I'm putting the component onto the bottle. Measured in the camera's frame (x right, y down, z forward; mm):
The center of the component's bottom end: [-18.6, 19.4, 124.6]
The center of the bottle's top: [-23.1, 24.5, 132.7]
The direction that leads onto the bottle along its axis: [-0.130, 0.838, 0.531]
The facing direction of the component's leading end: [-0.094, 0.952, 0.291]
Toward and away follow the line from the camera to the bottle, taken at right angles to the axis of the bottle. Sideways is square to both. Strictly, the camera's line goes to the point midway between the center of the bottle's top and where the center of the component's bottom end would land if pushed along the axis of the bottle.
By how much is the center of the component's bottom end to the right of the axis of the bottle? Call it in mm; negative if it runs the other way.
3.0
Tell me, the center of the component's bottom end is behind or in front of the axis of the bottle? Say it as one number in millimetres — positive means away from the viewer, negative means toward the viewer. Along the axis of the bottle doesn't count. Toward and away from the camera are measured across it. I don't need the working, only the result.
-4.3
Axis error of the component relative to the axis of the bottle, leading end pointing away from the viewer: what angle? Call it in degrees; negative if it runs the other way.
-15.4
